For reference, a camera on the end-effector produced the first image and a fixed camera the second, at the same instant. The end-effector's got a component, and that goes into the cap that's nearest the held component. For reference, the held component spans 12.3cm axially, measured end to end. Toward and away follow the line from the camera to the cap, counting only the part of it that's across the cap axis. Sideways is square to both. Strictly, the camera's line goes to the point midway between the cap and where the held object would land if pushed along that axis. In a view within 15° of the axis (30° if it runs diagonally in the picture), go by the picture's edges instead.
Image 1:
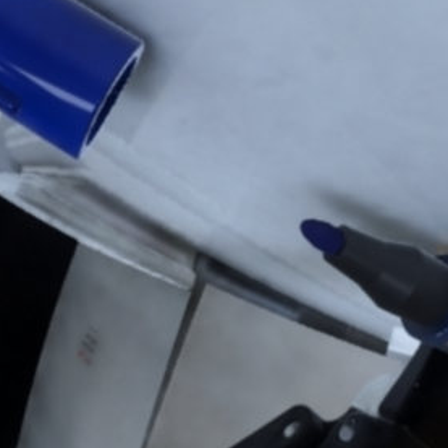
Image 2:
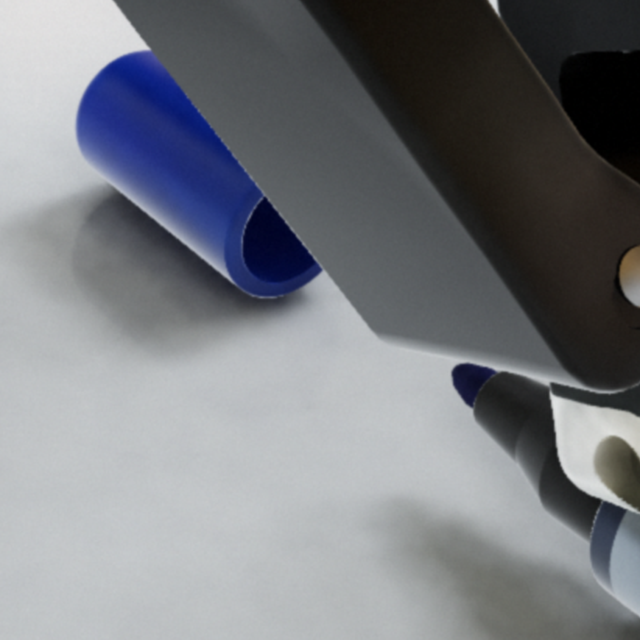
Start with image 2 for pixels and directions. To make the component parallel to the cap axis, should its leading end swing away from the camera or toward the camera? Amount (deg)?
toward, 2°

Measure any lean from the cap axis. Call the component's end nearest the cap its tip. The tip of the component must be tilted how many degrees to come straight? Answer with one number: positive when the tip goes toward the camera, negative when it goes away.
+2°

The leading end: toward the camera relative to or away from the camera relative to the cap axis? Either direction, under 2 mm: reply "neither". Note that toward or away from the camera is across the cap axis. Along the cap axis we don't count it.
toward

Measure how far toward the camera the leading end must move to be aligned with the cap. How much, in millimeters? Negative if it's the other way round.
-3.1
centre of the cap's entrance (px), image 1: (110, 101)
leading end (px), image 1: (301, 223)
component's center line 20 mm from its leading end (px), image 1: (391, 273)
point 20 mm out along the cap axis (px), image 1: (234, 172)
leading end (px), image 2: (455, 369)
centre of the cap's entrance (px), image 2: (291, 229)
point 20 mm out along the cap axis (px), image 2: (398, 308)
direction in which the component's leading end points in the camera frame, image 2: [-0.62, -0.41, 0.66]
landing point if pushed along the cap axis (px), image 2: (267, 229)
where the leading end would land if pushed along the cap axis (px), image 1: (105, 114)

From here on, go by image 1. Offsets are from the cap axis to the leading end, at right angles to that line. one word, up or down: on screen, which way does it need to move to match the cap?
up

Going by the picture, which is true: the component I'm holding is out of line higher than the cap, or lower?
lower
